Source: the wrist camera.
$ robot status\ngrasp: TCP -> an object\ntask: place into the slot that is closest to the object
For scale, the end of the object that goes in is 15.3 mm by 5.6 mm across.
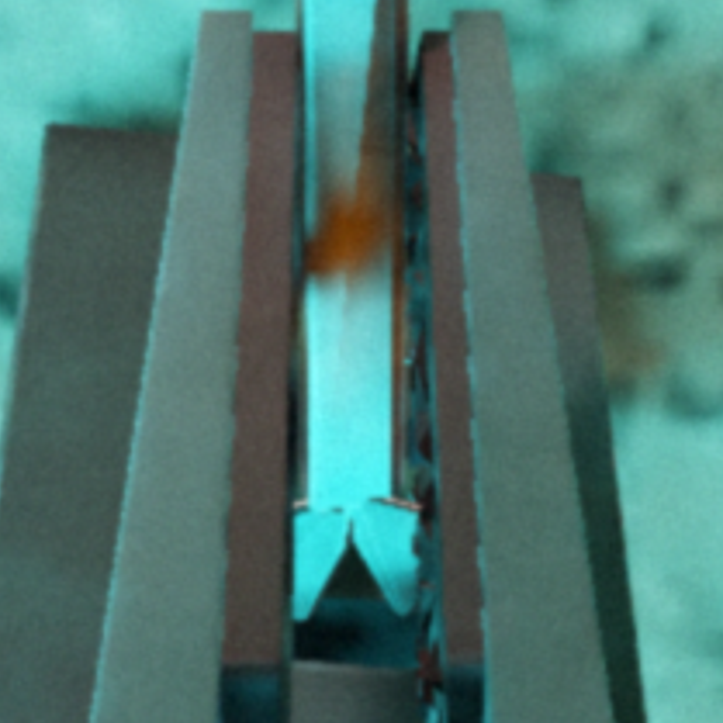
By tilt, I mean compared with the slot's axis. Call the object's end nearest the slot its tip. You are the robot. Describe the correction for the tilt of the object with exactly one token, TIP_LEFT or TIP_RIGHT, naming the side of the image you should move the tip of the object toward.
TIP_LEFT

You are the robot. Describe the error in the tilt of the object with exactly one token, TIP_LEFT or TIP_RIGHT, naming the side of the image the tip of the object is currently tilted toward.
TIP_RIGHT

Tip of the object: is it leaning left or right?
Right.

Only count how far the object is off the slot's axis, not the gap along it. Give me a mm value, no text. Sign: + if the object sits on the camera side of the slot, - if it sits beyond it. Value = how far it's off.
-1.1

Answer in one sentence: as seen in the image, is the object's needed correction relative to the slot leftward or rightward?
Its needed correction is rightward.

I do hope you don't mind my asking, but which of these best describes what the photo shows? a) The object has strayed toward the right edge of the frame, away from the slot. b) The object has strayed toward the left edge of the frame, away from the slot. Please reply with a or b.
b
